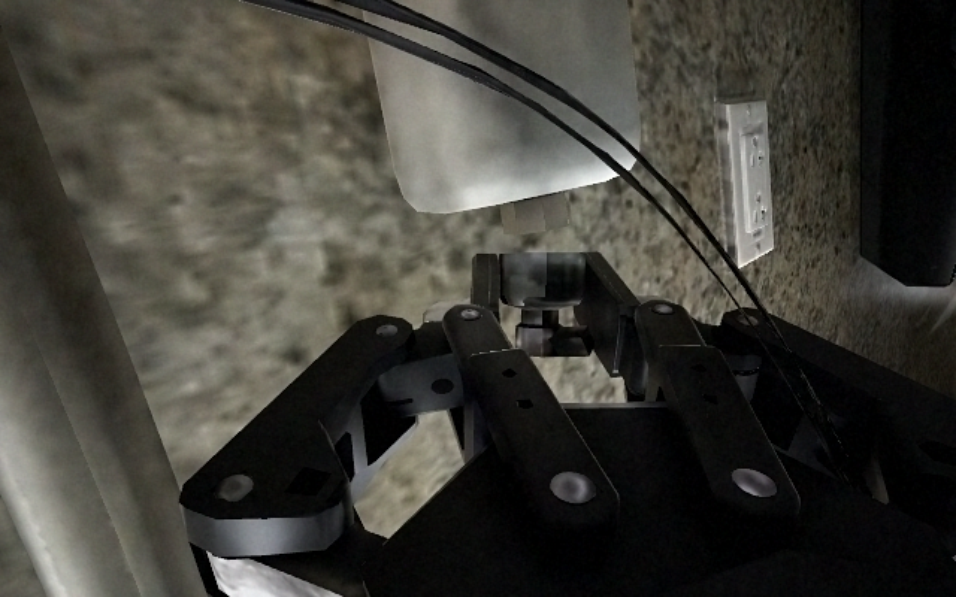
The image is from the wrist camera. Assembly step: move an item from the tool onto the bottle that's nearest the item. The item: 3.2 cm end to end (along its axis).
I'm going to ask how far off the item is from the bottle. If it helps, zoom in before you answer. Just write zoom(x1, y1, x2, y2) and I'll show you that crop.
zoom(430, 180, 650, 400)
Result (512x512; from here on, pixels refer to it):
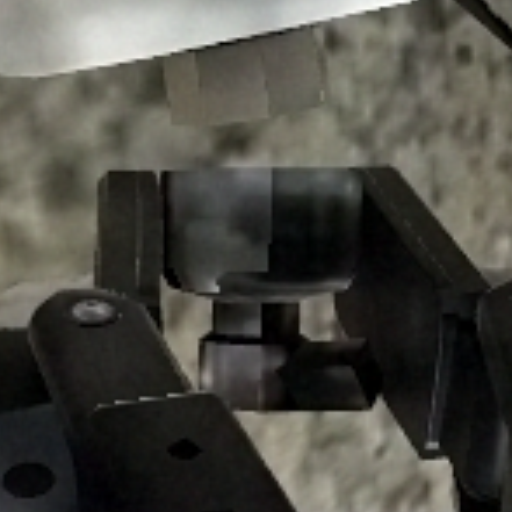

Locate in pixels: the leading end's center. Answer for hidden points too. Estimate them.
[260, 166]

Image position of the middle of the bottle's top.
[251, 111]

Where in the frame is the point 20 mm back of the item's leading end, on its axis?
[255, 323]

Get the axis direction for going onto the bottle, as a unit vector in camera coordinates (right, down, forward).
[-0.16, -0.96, -0.22]

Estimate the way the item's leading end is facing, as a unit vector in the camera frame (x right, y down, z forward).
[0.03, -1.00, -0.08]

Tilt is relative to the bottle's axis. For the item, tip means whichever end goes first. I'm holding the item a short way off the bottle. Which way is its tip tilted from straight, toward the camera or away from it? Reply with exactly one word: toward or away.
away

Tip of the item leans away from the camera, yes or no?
Yes

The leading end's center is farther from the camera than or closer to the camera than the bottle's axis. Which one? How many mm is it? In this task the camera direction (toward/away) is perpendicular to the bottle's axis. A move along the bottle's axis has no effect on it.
Can't tell exactly from this view: probably between 5 mm closer and 12 mm farther. A closer look or another angle would help.

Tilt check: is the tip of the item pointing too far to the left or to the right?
right

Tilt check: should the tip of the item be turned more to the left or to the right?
left
